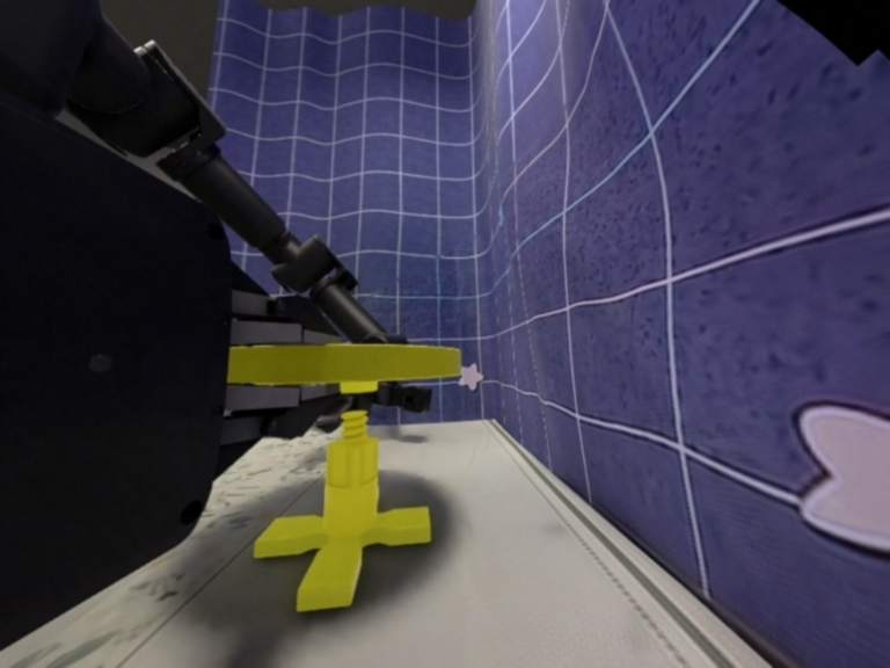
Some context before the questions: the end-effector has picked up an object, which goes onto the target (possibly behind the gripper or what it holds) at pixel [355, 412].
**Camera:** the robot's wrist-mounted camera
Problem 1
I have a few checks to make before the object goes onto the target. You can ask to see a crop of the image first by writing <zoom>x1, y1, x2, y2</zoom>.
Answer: <zoom>290, 310, 410, 430</zoom>
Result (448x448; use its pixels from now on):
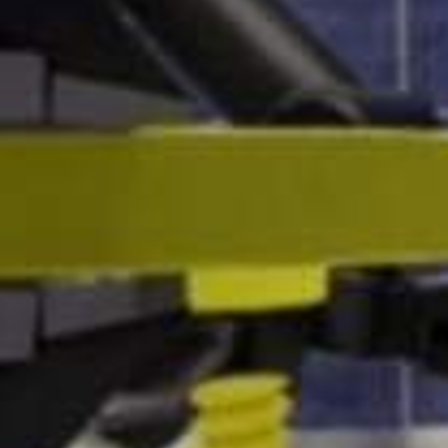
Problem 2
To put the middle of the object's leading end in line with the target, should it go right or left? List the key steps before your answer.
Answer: Lower end at (236, 302), target at (243, 383)
Gap along the axis ≈ 17.8 mm
Pushed straight on, it lands at (234, 378)
Its miss has a component of 9.1 px left
Scale that way ≈ 4.52 px/mm
Offset = 9.1 / 4.52 = 2.0 mm
Final answer: Right
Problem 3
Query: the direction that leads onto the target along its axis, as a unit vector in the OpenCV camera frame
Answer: [0.01, 0.99, -0.13]
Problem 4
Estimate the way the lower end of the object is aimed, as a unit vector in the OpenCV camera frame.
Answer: [0.02, 0.99, -0.12]
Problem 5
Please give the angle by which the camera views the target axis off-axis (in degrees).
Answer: 81°
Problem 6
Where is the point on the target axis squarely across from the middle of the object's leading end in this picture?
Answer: (245, 304)
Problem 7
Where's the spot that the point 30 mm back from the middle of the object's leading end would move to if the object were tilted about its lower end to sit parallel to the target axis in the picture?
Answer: (241, 177)
